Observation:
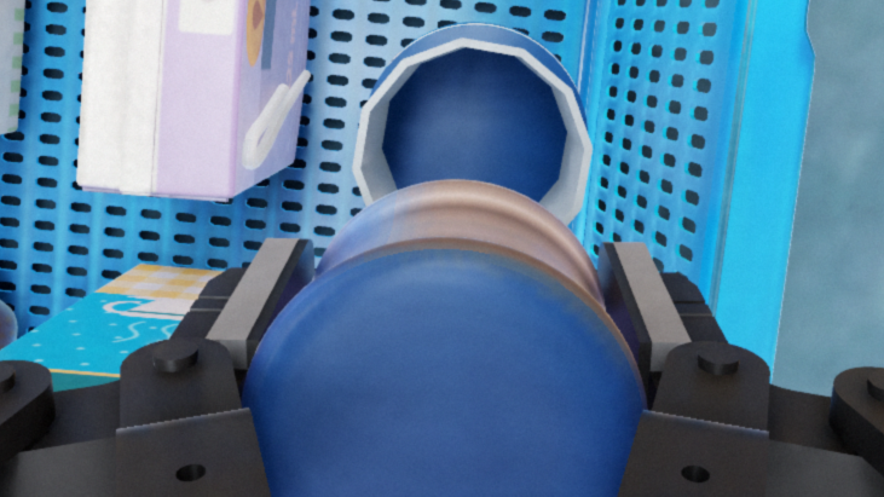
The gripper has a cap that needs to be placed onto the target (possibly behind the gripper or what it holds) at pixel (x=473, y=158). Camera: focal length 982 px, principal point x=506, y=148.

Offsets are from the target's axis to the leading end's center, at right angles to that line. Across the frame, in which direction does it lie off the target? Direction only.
left

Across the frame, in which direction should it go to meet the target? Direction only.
right

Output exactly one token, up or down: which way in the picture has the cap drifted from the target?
down

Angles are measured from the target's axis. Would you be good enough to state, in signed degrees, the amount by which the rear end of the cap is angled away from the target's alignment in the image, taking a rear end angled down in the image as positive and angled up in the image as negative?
+6°
